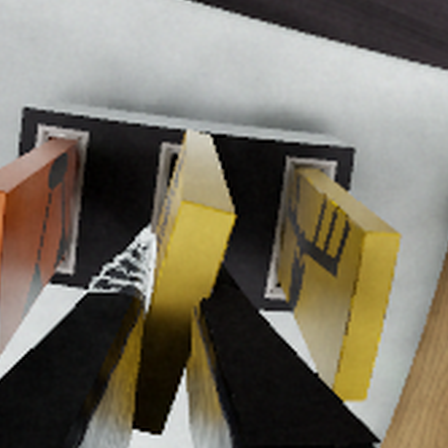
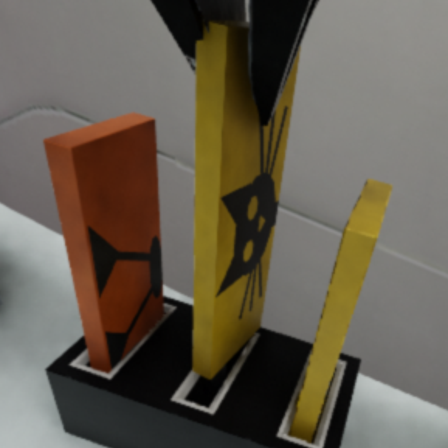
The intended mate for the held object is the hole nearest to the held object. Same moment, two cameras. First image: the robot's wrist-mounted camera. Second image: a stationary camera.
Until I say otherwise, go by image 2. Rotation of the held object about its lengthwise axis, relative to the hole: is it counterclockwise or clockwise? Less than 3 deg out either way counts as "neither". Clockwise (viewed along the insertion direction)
clockwise

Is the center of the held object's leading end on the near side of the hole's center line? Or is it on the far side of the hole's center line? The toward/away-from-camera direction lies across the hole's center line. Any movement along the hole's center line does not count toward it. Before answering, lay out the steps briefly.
Image 2: leading end at (229, 347), hole at (220, 363)
Image 1: leading end at (181, 191), hole at (178, 219)
Let g be the gap along the axis, d the offset away from image 2's camera, and s the offset to the right in image 2
s ≈ 2.7 mm
In image 2 it looks 5.7 mm out along the axis: 0.71 g + 0.7 d - 0.01 s = 5.7
In image 1 it looks -7.6 mm out along the axis: 0.25 g - 0.93 d - 0.27 s = -7.6
Solving: g = 0.6 mm, d = 7.6 mm
Answer: far side

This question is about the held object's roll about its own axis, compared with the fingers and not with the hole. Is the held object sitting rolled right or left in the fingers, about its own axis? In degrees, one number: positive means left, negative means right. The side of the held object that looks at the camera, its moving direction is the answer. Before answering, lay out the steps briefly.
Across its leading end, its midline runs from (220, 343) to (238, 351)
Square in the fingers, that would run from (219, 345) to (238, 350)
So it's rolled about 13° left
Answer: +13
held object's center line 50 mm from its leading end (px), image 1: (177, 241)
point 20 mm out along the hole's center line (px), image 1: (177, 239)
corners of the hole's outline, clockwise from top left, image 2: (227, 327), (253, 335), (211, 408), (179, 397)
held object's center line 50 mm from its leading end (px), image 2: (240, 212)
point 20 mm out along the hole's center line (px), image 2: (223, 317)
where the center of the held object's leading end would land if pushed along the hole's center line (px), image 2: (229, 348)
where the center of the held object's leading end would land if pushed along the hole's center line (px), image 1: (181, 191)
